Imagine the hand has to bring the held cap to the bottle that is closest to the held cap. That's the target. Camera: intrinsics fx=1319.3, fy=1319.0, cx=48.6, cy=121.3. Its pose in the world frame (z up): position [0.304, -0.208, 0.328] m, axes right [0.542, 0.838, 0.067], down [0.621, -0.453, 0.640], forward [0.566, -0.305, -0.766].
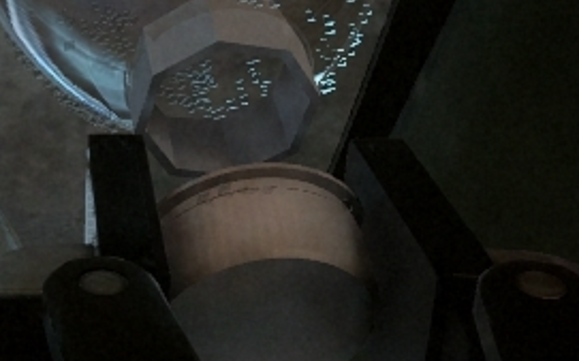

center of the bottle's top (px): (227, 115)
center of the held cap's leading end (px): (246, 245)
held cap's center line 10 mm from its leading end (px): (262, 307)
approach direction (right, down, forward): [-0.07, -0.64, 0.77]
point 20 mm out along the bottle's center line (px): (255, 221)
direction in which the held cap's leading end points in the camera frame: [-0.08, -0.67, 0.73]
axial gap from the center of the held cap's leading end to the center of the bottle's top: 16.7 mm
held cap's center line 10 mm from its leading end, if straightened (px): (261, 305)
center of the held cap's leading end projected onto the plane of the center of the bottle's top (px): (224, 158)

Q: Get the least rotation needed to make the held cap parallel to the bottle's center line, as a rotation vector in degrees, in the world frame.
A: [-1, -3, 0]

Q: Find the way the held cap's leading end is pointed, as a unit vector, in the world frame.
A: [-0.05, 0.02, -1.00]

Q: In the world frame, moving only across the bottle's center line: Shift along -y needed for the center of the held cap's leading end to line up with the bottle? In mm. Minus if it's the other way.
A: -3.9

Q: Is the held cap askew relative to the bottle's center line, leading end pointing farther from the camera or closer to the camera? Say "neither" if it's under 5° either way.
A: neither

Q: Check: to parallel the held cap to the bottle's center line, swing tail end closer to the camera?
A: yes

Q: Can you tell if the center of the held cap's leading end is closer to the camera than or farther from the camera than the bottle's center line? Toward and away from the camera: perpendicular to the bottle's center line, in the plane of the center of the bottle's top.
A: farther

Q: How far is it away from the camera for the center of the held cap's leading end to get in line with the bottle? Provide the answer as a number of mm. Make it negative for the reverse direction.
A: -7.4
